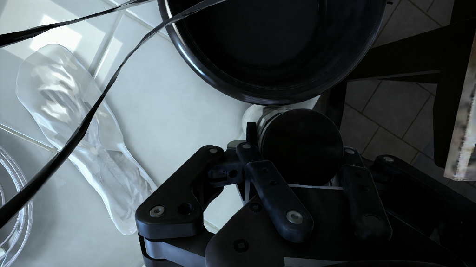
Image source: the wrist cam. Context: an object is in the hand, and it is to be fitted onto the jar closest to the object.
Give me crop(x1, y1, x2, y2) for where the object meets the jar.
crop(250, 100, 370, 220)
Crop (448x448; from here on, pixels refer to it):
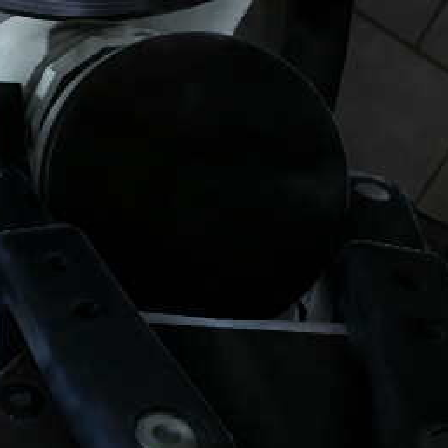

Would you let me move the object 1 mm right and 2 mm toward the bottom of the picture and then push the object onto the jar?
Not yet. That move goes the wrong way. Swing the object's rear end 5 degrees right and 10 degrees toward the bottom of the picture, pivoting on its leading end. Move the object 1 mm right and 2 mm toward the top of the picture. Then guide it straight on.

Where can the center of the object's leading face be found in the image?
[174, 181]

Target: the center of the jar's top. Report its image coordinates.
[134, 138]

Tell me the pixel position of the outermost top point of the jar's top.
[138, 33]

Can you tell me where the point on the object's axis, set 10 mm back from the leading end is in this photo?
[194, 186]

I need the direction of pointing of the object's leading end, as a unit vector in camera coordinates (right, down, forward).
[-0.01, -0.01, 1.00]

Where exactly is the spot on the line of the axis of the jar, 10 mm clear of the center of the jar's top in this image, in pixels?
[152, 149]

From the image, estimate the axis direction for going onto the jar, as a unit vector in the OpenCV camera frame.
[-0.10, -0.18, 0.98]

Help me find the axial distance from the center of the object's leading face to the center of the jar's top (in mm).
25 mm

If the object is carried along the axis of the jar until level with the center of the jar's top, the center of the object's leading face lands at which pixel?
[126, 148]
